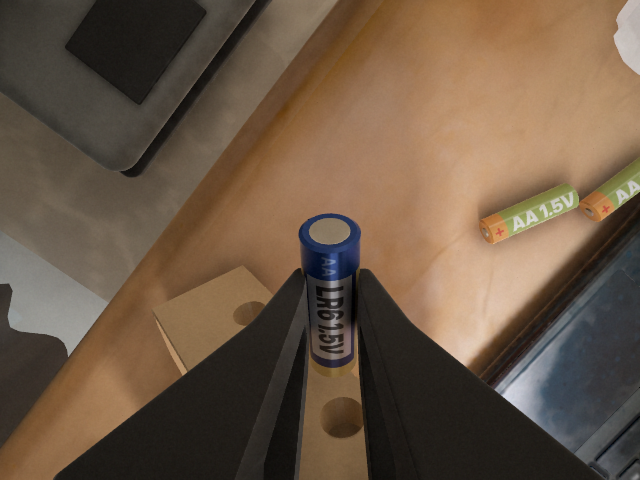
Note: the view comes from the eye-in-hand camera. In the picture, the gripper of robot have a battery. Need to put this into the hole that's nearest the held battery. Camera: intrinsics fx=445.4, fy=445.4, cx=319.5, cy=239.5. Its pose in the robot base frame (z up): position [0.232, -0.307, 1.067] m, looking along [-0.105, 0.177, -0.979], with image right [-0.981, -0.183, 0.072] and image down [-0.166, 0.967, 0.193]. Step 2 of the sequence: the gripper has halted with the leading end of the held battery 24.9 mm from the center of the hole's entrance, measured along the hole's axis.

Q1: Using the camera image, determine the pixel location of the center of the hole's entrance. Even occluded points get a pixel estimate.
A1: (342, 416)

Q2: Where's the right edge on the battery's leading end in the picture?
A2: (356, 356)

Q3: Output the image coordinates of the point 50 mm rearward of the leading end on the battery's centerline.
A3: (329, 231)

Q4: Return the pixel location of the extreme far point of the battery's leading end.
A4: (330, 339)

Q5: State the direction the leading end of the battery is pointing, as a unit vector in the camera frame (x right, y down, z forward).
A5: [0.04, 0.76, 0.65]

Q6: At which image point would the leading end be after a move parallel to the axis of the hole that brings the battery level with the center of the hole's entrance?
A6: (340, 409)

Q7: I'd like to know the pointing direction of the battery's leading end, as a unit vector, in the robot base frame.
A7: [-0.23, 0.84, -0.49]

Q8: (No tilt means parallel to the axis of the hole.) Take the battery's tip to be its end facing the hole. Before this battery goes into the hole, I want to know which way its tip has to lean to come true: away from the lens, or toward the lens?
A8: Toward the lens

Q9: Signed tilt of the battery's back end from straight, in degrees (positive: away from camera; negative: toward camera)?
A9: -7°

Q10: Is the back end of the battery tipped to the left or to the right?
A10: right

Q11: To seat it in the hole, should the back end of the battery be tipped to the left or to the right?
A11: left

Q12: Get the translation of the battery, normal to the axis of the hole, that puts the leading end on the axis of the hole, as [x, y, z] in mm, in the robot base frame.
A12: [-0.4, 1.0, 2.7]

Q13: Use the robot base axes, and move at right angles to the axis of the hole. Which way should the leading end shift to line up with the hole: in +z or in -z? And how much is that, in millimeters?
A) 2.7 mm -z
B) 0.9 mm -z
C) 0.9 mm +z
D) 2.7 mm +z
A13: D

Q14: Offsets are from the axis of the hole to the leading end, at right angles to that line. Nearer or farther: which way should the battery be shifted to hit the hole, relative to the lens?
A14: Nearer
